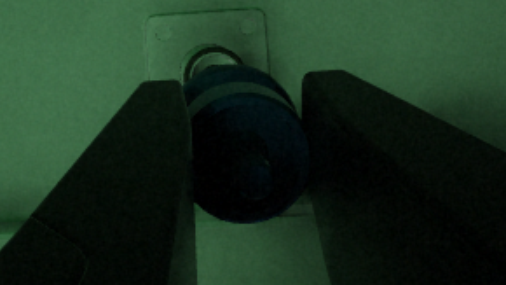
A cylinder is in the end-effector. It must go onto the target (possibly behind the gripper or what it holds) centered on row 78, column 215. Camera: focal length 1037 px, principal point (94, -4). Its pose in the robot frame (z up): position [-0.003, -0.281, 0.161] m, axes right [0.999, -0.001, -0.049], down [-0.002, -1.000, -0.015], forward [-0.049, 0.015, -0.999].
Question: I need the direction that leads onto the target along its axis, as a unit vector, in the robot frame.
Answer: [0.00, 0.00, -1.00]
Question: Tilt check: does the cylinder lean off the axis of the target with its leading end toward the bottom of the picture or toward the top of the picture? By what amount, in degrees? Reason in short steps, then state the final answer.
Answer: Leading end at (230, 125)
20 mm back along its center line: (252, 173)
If it were straight, that would be at (248, 148)
The difference has a component of 25.5 px toward the bottom of the picture
At about 10.57 px/mm, that's 25.5 / 10.57 = 2.4 mm
Its tail end leans asin(2.4 / 20) = 7° that way, so its leading end points toward the top of the picture
=> 7° up
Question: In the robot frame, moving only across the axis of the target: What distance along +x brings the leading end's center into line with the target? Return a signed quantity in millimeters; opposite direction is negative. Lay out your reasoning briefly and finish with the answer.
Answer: Move right ≈ -0.5 mm, along [1.00, 0.00, 0.00]
Move toward the bottom of the picture ≈ -4.2 mm, along [0.00, -1.00, 0.00]
x: -0.5 × 1.0 + -4.2 × 0.0 = -0.5 mm
=> -0.5
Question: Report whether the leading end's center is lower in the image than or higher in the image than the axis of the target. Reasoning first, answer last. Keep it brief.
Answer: Leading end at (230, 125), target at (215, 78)
Gap along the axis ≈ 18.2 mm
Pushed straight on, it lands at (219, 110)
Its miss has a component of 31.8 px toward the bottom of the picture
Scale that way ≈ 7.61 px/mm
Offset = 31.8 / 7.61 = 4.2 mm
=> Lower
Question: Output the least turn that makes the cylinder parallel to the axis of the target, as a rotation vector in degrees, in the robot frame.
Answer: [-7, -1, 0]
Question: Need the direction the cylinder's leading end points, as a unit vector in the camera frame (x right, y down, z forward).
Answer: [0.03, -0.11, 0.99]
